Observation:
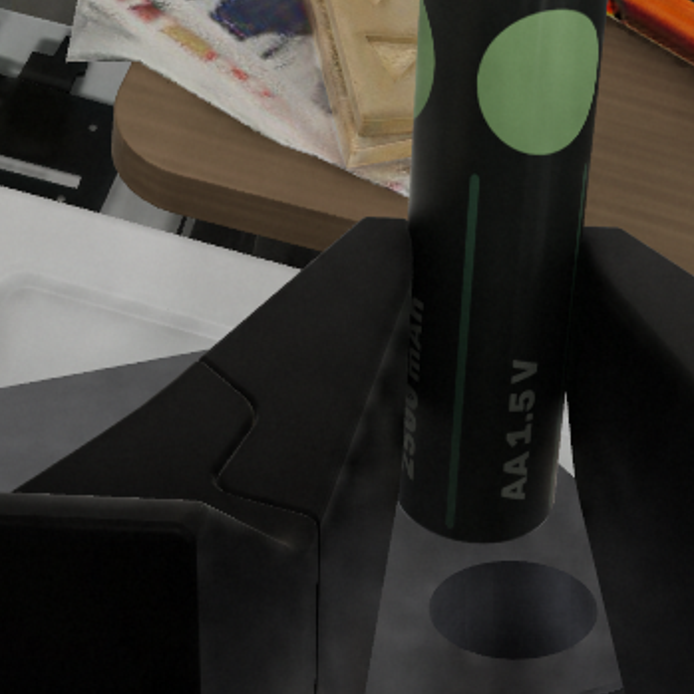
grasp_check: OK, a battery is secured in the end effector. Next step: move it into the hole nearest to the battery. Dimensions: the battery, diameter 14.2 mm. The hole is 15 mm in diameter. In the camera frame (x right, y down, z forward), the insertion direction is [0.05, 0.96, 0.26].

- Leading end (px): (473, 498)
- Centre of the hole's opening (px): (512, 607)
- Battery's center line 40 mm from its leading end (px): (506, 67)
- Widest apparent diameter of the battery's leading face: 160 px
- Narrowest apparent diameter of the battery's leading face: 95 px
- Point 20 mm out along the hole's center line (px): (507, 401)
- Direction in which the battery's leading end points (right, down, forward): [-0.03, 0.93, 0.37]
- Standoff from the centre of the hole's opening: 10 mm
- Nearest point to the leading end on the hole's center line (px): (509, 509)
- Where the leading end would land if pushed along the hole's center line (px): (476, 595)
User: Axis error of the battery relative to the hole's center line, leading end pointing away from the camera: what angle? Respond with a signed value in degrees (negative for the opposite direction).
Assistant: 6
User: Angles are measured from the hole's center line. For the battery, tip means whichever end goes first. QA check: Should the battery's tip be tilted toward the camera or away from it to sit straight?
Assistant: The tip should be tilted 6° toward the camera.
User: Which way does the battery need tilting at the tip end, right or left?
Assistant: Right
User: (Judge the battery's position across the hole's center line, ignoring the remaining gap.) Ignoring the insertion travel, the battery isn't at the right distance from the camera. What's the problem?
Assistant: It's too far from the camera.
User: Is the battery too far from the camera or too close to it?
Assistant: Too far from the camera, by 2 mm.
